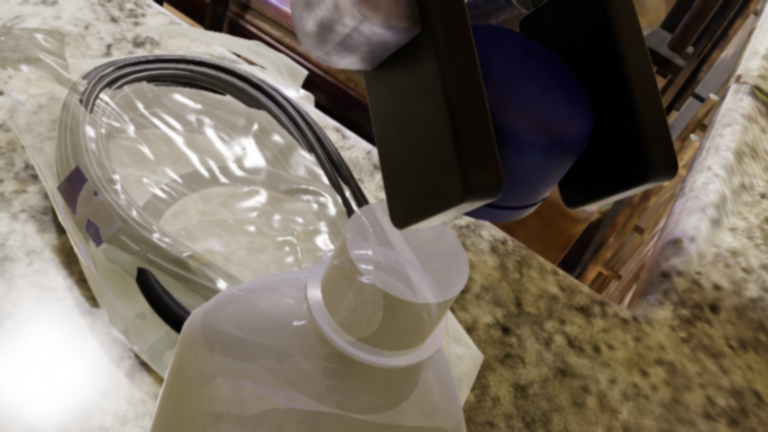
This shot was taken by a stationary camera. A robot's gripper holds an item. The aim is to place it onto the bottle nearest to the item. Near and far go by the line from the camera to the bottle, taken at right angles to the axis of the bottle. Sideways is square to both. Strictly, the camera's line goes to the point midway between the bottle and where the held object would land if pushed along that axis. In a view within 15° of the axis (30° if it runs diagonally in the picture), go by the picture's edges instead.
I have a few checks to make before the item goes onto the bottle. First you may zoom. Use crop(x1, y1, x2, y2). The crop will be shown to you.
crop(290, 40, 680, 430)
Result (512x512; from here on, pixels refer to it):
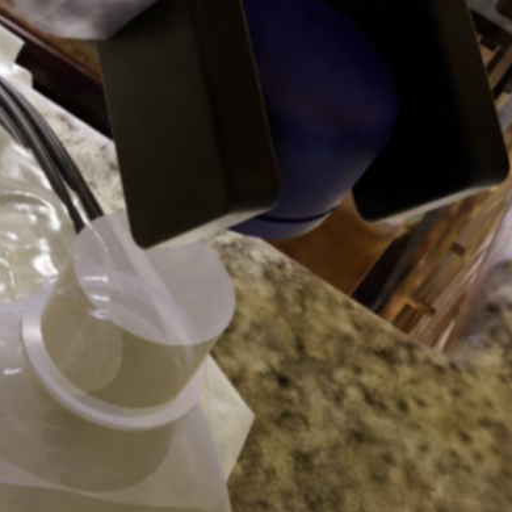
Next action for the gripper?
Swing the item's upper end 3° left and 3° away from the camera, pivoting on its leading end. Shift the item 1.4 mm left and 1.7 mm towards the camera. Then guide it straight on.
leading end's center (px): (233, 150)
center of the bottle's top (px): (155, 274)
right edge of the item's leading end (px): (331, 208)
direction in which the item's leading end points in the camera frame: [-0.36, 0.62, 0.69]
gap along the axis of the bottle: 25.3 mm
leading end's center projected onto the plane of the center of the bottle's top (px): (167, 272)
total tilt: 4°
